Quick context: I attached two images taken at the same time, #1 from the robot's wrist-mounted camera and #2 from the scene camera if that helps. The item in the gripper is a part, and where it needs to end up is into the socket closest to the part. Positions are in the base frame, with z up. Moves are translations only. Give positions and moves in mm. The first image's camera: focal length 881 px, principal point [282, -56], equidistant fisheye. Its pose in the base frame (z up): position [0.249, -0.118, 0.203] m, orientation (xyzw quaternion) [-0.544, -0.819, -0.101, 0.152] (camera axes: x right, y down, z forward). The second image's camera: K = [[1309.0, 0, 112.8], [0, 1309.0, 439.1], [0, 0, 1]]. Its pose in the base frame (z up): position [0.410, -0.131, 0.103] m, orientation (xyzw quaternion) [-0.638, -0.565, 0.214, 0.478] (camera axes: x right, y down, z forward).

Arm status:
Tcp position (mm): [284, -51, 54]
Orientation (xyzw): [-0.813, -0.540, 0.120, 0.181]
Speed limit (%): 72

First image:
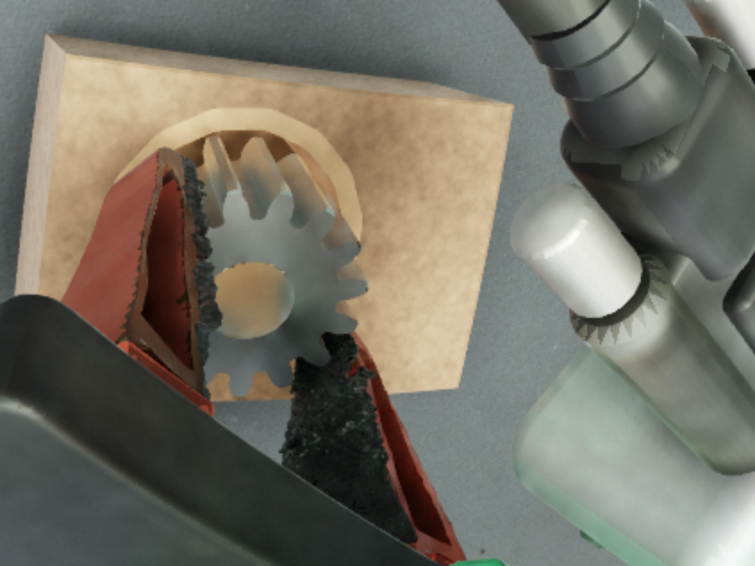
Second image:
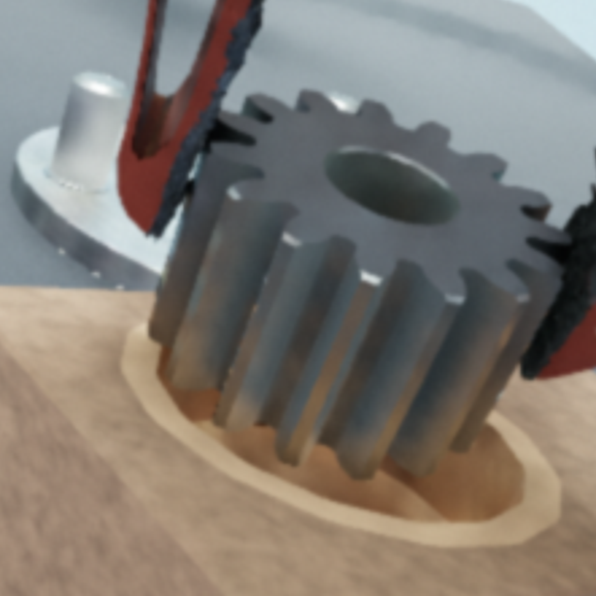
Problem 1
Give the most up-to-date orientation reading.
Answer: [-0.813, -0.540, 0.120, 0.181]
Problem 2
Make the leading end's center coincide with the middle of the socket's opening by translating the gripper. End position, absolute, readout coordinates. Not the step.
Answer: [286, -46, 49]
